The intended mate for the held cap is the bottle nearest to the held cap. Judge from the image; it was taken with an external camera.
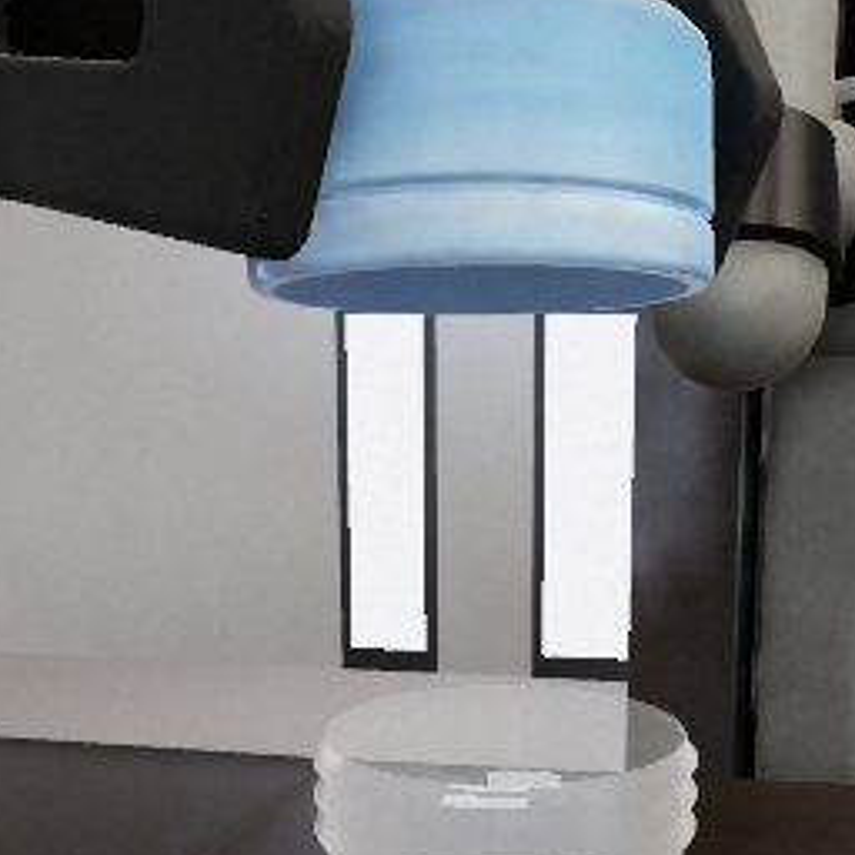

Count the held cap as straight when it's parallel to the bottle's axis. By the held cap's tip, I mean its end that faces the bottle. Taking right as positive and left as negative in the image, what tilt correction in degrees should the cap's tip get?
-2°
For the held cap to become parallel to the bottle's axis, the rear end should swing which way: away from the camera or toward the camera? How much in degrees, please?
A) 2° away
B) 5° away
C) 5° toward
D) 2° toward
D
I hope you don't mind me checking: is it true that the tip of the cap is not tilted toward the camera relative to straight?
No
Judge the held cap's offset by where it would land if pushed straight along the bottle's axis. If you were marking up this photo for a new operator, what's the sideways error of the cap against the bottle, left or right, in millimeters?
Left, 1.7 mm
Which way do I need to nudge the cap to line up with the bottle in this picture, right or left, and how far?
Right, 1.7 mm
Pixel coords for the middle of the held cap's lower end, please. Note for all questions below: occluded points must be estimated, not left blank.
(483, 293)
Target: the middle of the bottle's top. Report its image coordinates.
(506, 736)
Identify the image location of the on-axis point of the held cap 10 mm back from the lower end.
(479, 138)
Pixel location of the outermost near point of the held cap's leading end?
(480, 260)
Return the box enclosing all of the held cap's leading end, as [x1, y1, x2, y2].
[248, 260, 712, 316]
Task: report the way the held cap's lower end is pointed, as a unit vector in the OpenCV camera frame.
[0.02, 0.99, 0.14]
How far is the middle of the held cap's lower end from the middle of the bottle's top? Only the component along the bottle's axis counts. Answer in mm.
30.5 mm
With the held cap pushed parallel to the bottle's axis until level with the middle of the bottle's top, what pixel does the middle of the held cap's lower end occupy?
(483, 732)
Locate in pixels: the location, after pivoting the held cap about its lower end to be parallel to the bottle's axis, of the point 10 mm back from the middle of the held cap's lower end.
(483, 136)
